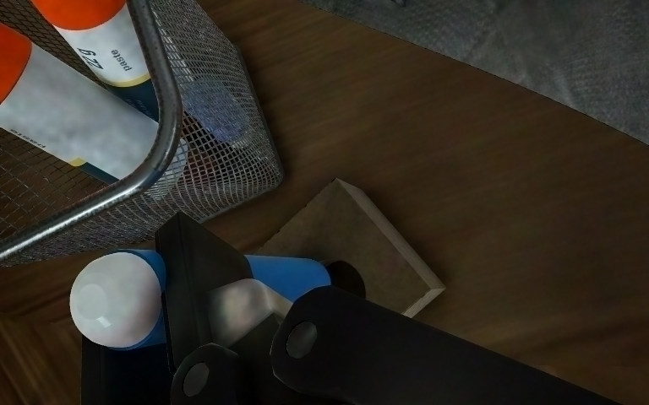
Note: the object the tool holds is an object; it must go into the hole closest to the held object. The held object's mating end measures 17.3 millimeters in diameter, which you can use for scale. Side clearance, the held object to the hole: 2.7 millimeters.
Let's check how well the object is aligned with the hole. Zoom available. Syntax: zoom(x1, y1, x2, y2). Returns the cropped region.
zoom(200, 170, 400, 370)
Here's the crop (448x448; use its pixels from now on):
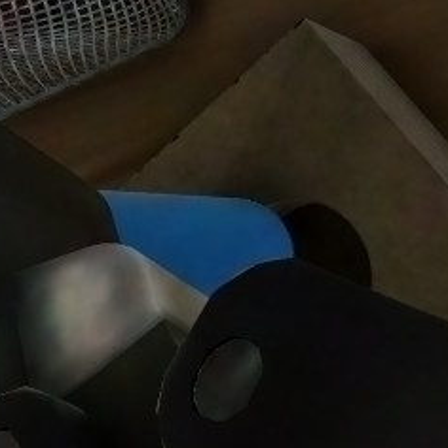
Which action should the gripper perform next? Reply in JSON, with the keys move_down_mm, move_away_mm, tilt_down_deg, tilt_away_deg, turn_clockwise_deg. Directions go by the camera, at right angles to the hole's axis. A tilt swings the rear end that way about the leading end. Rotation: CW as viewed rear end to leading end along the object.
{"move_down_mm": 3.3, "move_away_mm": -7.2, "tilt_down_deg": -1, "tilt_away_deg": 0, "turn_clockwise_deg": 0}
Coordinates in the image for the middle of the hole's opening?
(295, 277)
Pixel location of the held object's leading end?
(237, 257)
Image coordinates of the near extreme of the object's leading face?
(294, 254)
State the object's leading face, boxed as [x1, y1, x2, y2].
[182, 198, 294, 317]
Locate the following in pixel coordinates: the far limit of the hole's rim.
(221, 281)
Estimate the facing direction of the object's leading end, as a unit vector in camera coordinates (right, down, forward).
[0.32, 0.09, 0.94]
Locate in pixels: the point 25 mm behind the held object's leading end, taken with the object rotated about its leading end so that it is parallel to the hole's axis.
(168, 259)
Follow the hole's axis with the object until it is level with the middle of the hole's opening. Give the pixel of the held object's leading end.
(247, 257)
